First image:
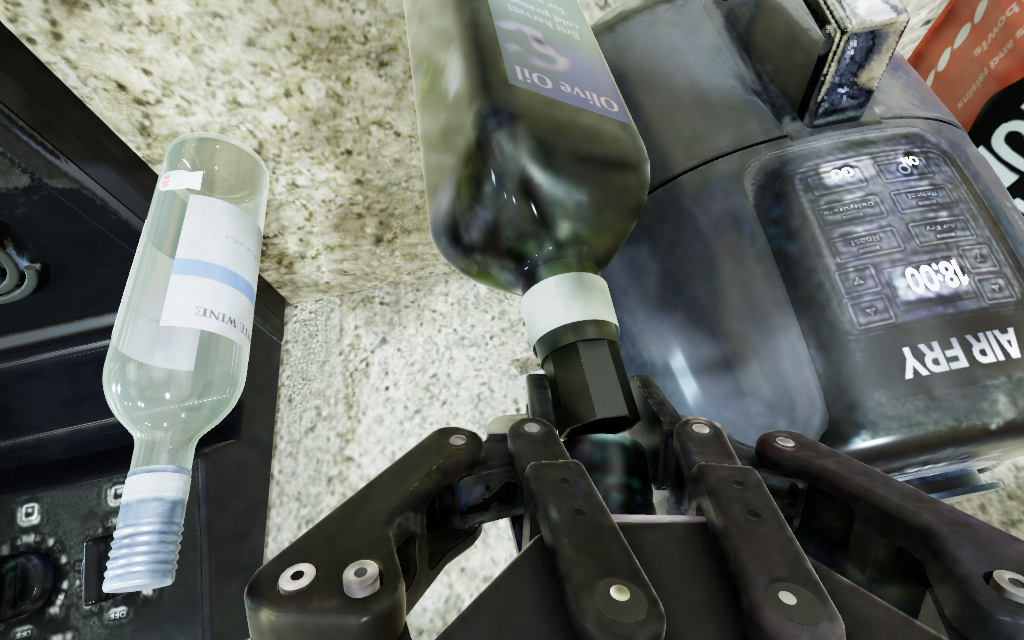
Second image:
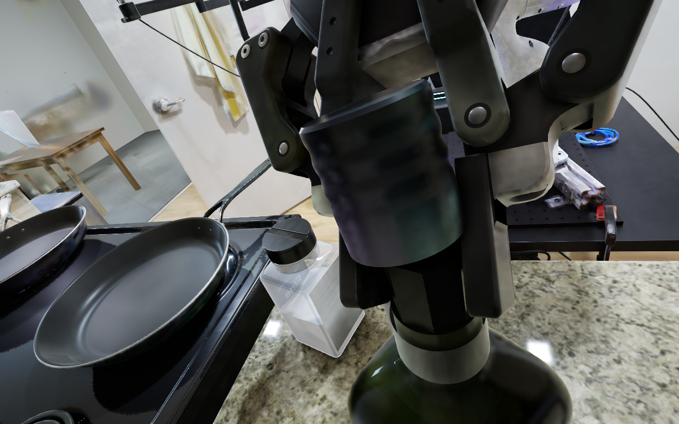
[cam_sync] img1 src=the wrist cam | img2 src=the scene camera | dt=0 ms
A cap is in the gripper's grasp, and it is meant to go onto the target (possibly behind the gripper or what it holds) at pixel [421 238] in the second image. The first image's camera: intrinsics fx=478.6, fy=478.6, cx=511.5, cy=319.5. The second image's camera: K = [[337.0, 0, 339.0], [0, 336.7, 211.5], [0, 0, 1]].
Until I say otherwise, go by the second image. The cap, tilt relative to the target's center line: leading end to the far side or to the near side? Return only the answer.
Near side
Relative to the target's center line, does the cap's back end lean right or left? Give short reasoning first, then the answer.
Leading end at (404, 231)
30 mm back along its center line: (366, 120)
If it were straight, that would be at (380, 124)
The difference has a component of 13.6 px left
At about 4.6 px/mm, that's 13.6 / 4.6 = 3.0 mm
Its back end leans asin(3.0 / 30) = 6° that way, so its leading end points right
=> Left
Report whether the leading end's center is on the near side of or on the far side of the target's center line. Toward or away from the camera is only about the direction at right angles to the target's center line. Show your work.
The second image: leading end at (404, 231), target at (421, 238)
The first image: leading end at (595, 456), target at (599, 429)
Let g be the gap along the axis, d the offset away from the second image's camera, and s the offset to the right in the second image
s ≈ -4.0 mm
In the second image it looks 2.5 mm out along the axis: 0.75 g + 0.66 d + 0.02 s = 2.5
In the first image it looks 7.7 mm out along the axis: 0.97 g - 0.26 d - 0.04 s = 7.7
Solving: g = 6.8 mm, d = -3.8 mm
=> Near side
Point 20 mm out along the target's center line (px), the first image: (617, 495)
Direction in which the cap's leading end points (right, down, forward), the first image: [0.01, -0.76, 0.65]
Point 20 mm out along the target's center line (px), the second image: (409, 178)
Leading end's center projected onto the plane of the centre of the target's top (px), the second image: (408, 250)
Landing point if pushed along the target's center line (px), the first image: (590, 435)
